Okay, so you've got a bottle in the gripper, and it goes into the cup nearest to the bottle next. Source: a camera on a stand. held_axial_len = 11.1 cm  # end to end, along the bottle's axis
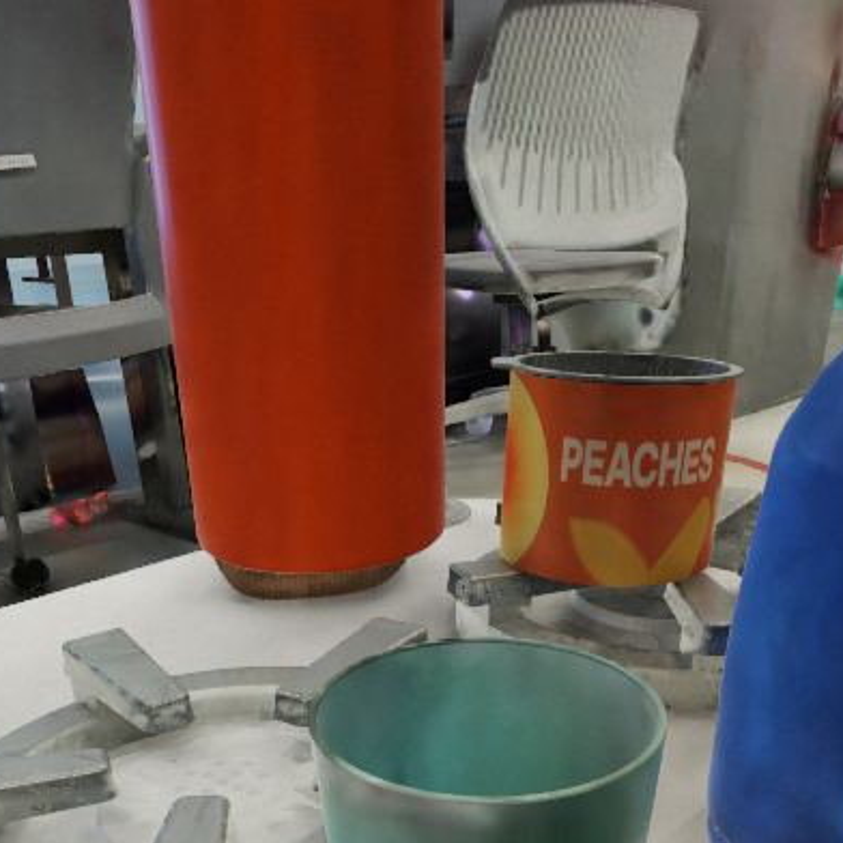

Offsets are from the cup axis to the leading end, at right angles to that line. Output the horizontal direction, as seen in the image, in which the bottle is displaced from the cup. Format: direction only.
left

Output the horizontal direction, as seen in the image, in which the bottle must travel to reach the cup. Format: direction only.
right

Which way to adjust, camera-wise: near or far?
Near.
